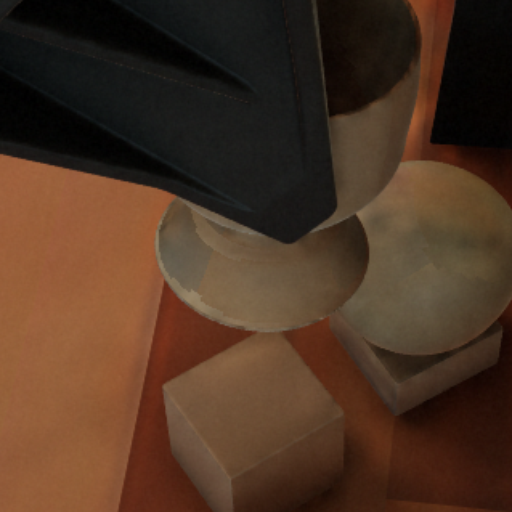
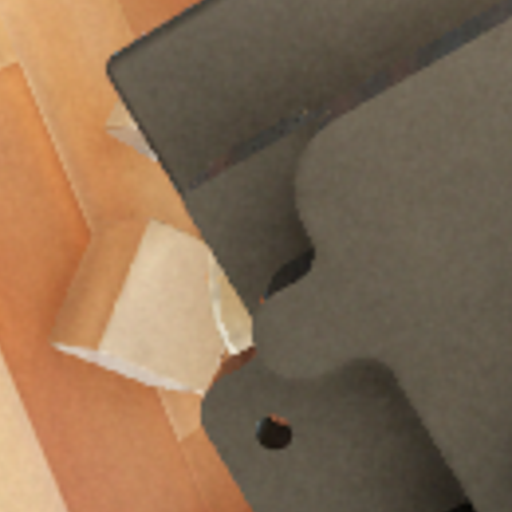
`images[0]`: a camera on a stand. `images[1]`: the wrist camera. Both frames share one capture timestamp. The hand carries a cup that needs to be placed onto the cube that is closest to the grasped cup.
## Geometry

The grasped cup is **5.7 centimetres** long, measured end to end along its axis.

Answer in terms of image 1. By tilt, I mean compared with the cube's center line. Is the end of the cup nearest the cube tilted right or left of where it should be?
left

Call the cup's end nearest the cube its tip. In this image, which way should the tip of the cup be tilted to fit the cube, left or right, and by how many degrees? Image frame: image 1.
Right, 5.4 degrees

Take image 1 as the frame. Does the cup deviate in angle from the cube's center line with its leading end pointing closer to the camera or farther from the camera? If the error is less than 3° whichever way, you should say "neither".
closer

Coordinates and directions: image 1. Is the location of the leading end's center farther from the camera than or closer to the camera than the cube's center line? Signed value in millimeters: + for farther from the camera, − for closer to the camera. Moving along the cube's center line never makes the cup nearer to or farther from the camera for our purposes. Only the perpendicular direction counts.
4.0

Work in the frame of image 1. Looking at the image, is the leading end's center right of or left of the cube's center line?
right

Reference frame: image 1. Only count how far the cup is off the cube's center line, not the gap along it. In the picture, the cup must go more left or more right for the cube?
More left
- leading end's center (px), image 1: (261, 253)
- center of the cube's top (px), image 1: (252, 398)
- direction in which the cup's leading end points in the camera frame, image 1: [-0.07, 0.65, 0.76]
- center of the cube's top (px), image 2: (179, 306)
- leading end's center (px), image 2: (301, 281)
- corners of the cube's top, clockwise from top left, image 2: (153, 214), (254, 267), (206, 398), (95, 349)
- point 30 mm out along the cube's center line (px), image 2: (251, 309)
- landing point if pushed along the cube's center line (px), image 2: (181, 280)
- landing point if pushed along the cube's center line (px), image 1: (267, 381)
